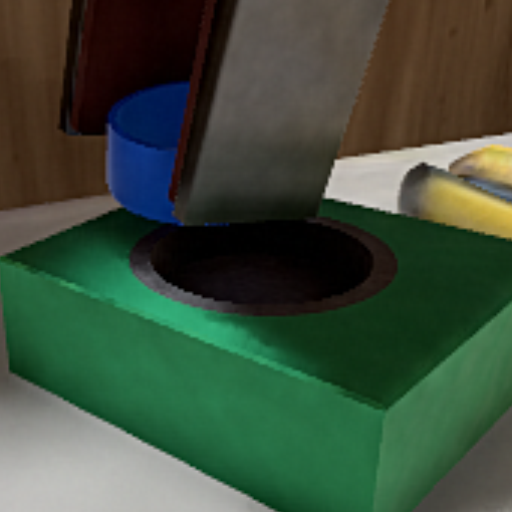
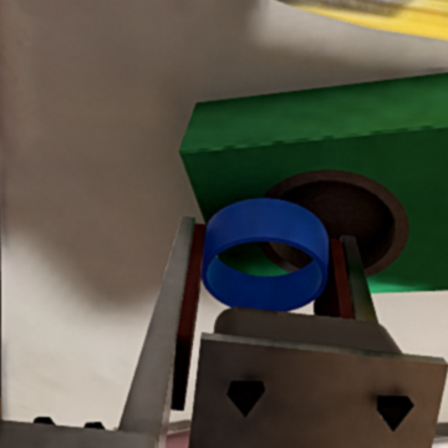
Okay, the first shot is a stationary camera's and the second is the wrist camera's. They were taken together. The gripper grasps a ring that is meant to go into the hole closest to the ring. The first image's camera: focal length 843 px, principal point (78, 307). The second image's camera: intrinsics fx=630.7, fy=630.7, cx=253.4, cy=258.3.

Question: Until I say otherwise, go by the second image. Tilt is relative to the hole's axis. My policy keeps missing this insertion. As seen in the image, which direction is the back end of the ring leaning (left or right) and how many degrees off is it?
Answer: Right, 5.9 degrees
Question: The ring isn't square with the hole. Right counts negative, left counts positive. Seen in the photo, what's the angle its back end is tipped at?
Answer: -5.9°
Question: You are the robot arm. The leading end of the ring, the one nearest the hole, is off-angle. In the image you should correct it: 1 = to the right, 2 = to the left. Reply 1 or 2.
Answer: 1
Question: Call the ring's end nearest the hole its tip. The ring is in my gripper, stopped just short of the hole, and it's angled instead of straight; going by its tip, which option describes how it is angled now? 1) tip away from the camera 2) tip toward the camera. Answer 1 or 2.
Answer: 2
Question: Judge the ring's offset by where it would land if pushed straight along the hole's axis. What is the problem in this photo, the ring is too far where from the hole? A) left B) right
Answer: A
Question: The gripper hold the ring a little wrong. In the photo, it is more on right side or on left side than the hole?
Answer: Left side
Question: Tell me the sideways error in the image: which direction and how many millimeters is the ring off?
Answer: Left, 16.6 mm
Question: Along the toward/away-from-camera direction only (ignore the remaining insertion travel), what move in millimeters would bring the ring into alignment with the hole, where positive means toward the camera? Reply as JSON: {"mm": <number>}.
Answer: {"mm": -1.1}
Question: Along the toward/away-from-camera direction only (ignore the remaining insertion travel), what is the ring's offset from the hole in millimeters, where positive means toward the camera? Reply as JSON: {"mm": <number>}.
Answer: {"mm": 1.1}
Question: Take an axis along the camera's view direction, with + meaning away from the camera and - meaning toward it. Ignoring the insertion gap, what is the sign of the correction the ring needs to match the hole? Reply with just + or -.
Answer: +
